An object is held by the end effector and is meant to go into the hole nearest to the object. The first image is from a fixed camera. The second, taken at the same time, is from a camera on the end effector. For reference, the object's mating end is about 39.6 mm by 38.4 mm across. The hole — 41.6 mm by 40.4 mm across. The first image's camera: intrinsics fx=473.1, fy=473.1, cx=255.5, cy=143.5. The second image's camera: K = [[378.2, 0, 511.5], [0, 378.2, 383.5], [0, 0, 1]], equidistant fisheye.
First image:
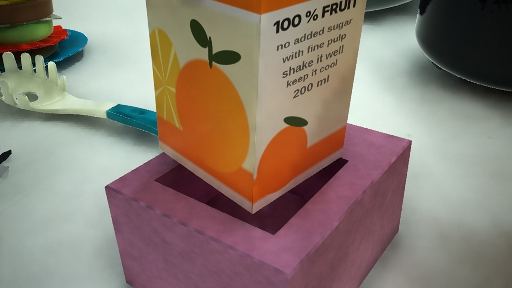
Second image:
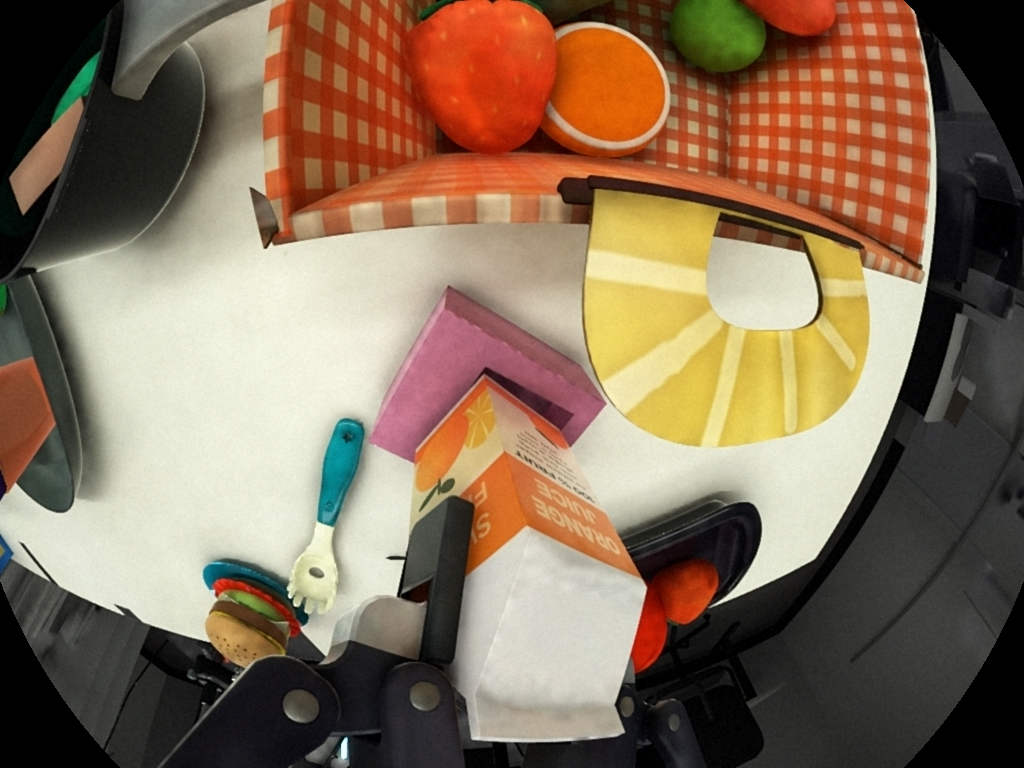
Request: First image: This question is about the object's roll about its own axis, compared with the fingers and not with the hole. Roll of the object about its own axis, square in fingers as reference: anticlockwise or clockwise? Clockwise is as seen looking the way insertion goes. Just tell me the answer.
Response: clockwise
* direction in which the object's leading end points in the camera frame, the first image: [-0.03, 0.84, 0.54]
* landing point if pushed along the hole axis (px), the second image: (487, 435)
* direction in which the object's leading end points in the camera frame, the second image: [-0.17, -0.38, 0.91]
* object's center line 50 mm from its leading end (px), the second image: (511, 535)
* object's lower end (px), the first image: (251, 152)
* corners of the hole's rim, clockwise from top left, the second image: (484, 364), (574, 414), (514, 487), (428, 449)
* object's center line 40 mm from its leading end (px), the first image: (256, 18)
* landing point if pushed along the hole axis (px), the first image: (251, 161)
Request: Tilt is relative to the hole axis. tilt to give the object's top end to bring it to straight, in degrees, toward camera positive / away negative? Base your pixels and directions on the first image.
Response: -3.2°
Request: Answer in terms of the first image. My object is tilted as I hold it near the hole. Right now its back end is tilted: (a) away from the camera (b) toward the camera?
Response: b
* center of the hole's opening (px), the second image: (500, 432)
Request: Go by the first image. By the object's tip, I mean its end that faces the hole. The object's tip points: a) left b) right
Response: a
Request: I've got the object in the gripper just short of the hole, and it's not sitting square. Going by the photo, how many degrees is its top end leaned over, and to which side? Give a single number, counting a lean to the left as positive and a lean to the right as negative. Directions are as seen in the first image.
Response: -3.6°
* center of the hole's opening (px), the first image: (253, 170)
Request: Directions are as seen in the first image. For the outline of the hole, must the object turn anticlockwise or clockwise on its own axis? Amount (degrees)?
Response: anticlockwise, 8.8°
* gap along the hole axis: 3.0 mm
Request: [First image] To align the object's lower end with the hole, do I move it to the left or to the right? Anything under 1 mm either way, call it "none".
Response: none
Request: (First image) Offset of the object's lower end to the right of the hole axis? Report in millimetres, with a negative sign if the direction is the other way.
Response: -0.5
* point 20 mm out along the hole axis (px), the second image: (506, 465)
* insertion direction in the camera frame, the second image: [-0.12, -0.45, 0.89]
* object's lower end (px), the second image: (488, 439)
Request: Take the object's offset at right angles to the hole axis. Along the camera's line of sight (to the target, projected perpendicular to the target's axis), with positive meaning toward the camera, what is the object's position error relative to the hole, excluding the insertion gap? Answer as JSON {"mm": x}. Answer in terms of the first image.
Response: {"mm": -5.0}
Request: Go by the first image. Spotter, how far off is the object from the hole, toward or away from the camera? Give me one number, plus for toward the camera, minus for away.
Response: -5.0 mm
